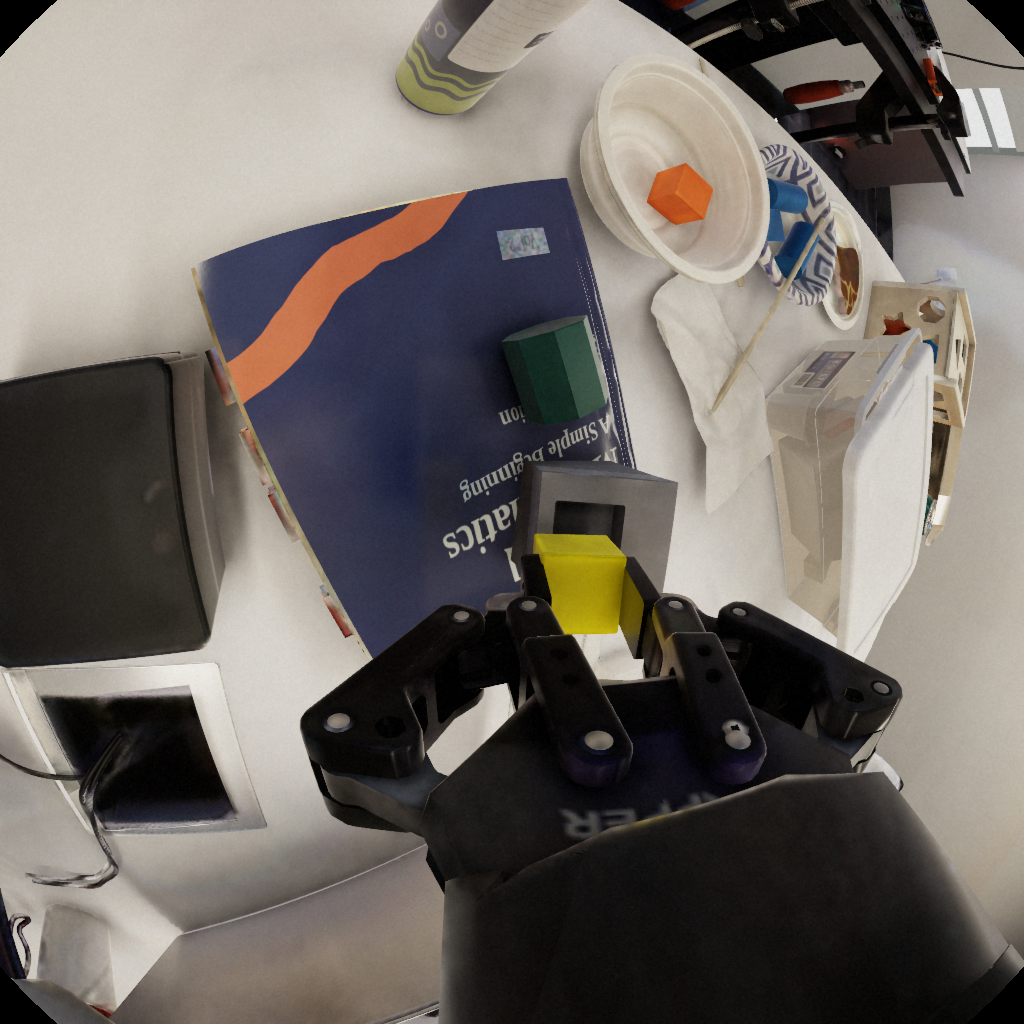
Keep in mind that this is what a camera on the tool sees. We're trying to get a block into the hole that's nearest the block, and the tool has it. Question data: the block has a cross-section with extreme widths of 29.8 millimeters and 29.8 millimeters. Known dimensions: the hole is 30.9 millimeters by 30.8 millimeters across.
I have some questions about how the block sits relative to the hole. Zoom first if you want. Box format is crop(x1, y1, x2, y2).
crop(430, 430, 650, 650)
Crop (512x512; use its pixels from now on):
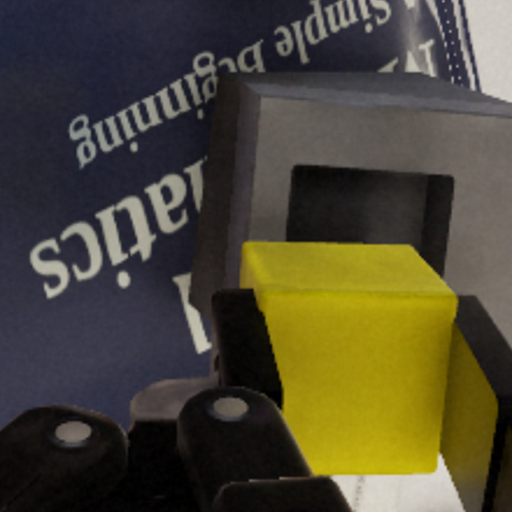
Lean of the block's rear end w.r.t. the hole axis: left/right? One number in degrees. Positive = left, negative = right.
0
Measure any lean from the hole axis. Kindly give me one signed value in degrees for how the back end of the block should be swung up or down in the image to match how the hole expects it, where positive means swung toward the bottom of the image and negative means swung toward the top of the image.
-2°
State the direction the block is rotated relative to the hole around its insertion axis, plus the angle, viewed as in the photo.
counterclockwise, 2°
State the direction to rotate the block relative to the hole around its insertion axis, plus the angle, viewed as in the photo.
clockwise, 2°
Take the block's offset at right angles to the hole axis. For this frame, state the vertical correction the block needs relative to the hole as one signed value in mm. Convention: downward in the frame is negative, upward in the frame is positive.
+9.9 mm
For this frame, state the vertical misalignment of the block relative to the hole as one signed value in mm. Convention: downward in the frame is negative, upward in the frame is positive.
-9.9 mm
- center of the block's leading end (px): [321, 324]
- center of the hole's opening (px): [366, 252]
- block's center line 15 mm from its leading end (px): [336, 354]
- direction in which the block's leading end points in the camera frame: [-0.05, -0.21, 0.98]
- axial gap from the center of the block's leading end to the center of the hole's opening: 12.7 mm
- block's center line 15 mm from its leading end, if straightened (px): [337, 350]
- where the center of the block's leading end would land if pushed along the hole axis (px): [310, 304]
